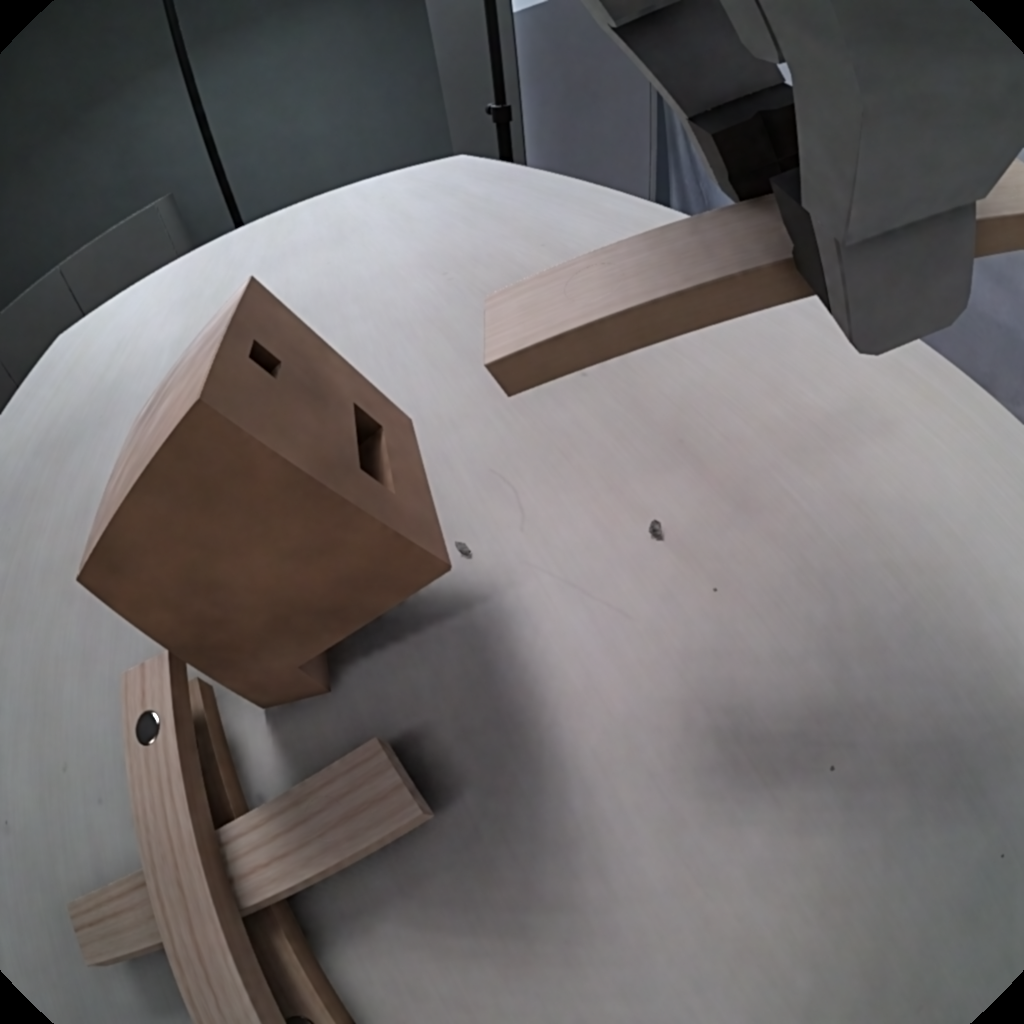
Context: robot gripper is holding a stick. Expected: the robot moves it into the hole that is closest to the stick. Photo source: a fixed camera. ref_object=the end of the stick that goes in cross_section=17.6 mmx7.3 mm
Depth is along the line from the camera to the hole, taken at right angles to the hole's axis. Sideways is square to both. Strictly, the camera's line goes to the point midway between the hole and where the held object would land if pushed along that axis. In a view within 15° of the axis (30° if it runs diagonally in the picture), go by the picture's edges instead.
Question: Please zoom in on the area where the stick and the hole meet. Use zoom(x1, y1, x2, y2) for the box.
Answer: zoom(190, 80, 820, 710)
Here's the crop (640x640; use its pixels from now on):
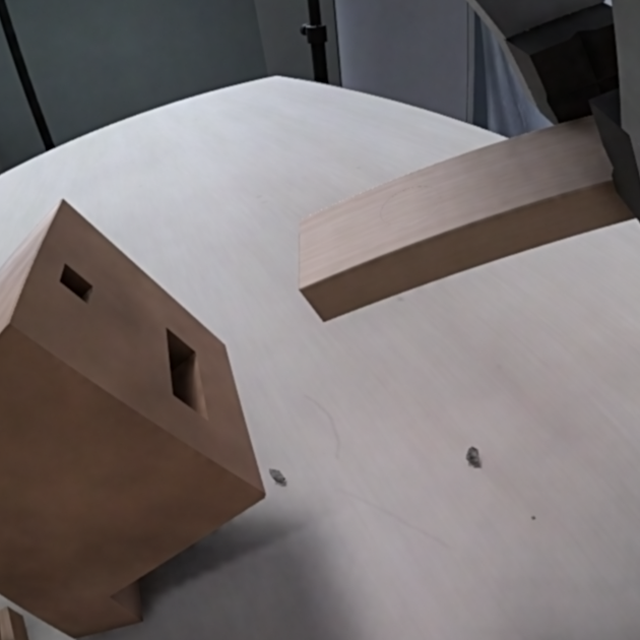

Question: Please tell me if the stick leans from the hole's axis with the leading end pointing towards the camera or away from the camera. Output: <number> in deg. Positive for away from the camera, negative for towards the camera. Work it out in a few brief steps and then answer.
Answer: If it were straight, the stick would be seen about 87° from end-on
It's seen about 73° from end-on
Its back end leans 87 - 73 = 14° towards the camera, so its leading end points away from the camera
=> 14

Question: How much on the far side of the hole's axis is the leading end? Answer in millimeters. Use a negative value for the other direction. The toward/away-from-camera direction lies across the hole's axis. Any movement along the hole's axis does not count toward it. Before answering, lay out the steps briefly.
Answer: Leading end at [310, 268], hole at [185, 371]
Gap along the axis ≈ 27.0 mm
Pushed straight in, it lands at [174, 371]
Its miss has a component of 8.8 px towards the camera
Scale that way ≈ 2.29 px/mm
Offset = 8.8 / 2.29 = 3.8 mm
=> -3.8

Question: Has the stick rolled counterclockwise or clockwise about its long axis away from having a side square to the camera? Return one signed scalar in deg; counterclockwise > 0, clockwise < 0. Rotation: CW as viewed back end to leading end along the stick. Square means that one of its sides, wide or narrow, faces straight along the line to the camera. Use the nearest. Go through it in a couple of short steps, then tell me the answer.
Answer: Across its leading end, its midline runs from [298, 251] to [321, 284]
Square to the camera, that would run from [300, 246] to [319, 289]
So it's rolled about 35° counterclockwise
=> 35

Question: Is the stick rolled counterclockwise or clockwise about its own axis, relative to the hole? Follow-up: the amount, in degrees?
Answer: 0°

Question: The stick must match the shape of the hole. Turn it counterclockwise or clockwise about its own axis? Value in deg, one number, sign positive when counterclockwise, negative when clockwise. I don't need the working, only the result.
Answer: 0

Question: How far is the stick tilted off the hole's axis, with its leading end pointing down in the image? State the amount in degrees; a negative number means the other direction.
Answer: -12

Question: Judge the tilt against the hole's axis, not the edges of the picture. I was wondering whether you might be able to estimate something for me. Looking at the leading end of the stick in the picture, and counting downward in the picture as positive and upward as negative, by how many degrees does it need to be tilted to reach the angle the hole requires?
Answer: +12°

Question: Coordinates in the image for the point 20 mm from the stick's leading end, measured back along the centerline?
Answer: [436, 218]

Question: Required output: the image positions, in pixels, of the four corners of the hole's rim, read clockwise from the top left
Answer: [165, 326], [196, 352], [208, 421], [172, 395]

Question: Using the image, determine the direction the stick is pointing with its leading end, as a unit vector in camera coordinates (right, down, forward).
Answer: [-0.89, 0.26, 0.38]

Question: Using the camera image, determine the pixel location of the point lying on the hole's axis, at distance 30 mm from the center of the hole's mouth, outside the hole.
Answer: [331, 262]

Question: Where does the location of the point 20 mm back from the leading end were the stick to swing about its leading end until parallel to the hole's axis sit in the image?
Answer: [420, 194]
